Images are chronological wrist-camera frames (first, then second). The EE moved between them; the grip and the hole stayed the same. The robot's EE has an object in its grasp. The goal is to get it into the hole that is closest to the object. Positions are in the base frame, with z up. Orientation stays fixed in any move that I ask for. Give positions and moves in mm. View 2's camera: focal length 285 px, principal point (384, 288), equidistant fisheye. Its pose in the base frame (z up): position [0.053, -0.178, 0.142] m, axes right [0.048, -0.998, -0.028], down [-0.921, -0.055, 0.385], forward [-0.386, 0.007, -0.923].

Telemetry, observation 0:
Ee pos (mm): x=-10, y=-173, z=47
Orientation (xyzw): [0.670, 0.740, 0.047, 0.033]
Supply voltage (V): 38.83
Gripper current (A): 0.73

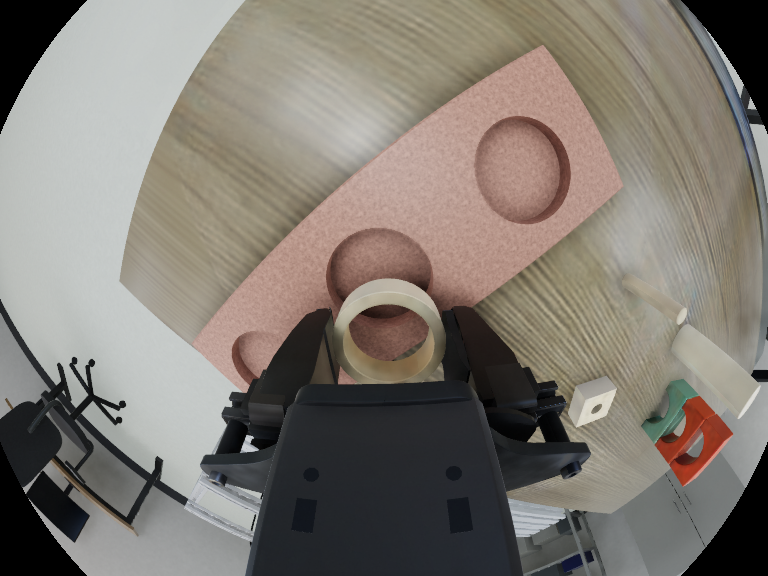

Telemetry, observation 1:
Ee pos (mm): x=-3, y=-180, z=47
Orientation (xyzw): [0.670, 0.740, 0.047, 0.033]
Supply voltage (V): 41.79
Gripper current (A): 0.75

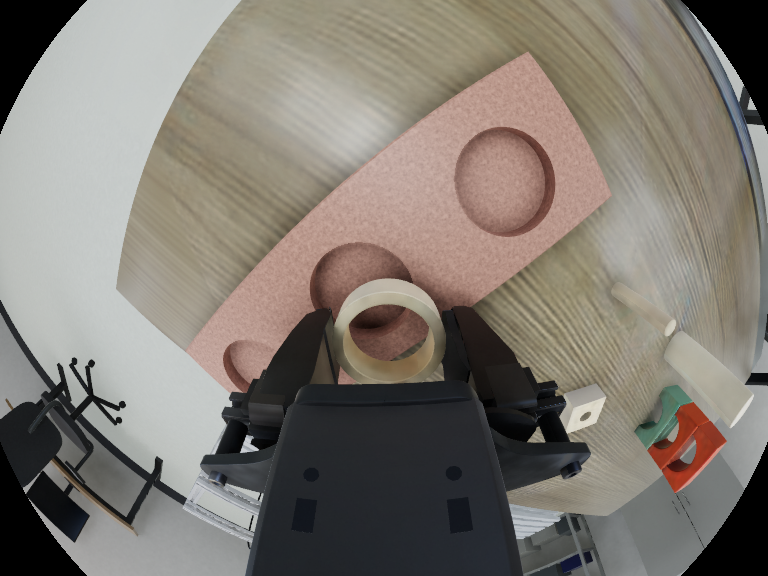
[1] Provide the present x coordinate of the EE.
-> -3

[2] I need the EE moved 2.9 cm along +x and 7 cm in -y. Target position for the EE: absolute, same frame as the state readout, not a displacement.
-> x=26, y=-250, z=47

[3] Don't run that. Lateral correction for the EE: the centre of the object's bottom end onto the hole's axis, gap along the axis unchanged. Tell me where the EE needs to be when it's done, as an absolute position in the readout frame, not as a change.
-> x=5, y=-168, z=47

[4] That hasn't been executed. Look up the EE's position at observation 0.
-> x=-10, y=-173, z=47
